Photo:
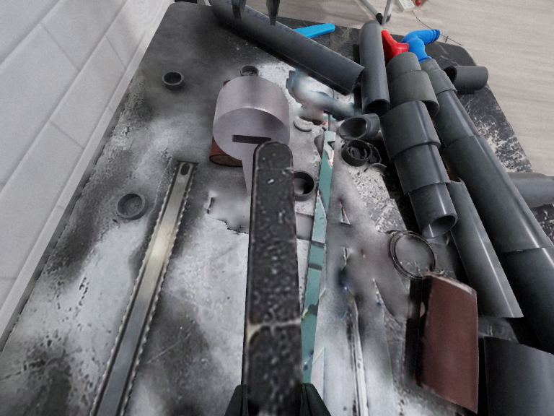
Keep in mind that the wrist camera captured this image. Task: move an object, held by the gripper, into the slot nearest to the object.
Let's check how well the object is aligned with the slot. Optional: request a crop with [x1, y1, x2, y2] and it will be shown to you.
[190, 120, 350, 280]
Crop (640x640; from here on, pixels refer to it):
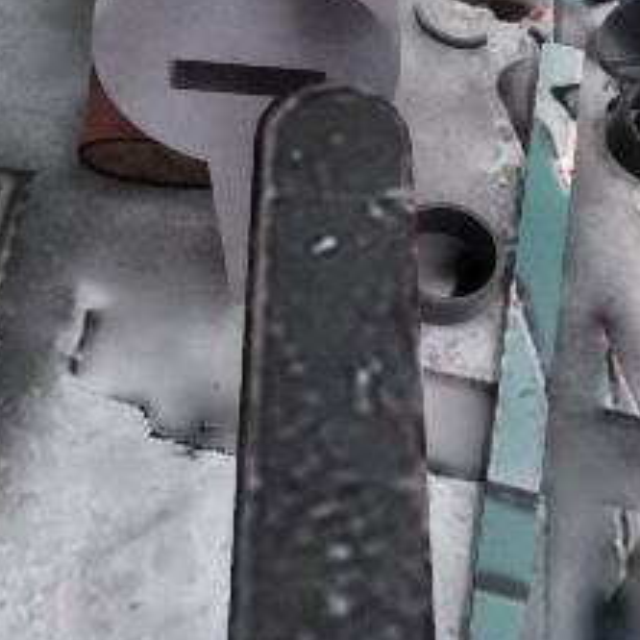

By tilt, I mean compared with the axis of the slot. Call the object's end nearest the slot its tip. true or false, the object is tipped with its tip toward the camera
false

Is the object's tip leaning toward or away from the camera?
It's leaning away from the camera.

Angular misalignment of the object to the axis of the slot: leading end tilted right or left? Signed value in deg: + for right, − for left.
0

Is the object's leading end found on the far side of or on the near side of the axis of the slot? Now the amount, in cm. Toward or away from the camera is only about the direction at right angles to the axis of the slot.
Near side, 0.41 cm

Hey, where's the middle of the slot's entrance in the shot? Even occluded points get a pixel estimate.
(249, 80)

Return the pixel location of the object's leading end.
(333, 87)

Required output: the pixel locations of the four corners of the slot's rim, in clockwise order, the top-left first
(165, 58), (330, 71), (326, 100), (170, 88)

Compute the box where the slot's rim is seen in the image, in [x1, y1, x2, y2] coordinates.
[165, 58, 330, 100]

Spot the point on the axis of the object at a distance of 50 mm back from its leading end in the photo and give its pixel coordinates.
(331, 455)

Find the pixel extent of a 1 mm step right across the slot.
7.3

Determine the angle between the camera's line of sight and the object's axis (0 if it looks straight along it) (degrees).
47°

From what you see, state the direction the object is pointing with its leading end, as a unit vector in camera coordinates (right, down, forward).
[-0.01, -0.92, 0.40]

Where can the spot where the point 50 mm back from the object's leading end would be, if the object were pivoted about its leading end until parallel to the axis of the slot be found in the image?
(328, 458)

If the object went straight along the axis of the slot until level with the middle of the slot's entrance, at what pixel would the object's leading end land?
(333, 64)
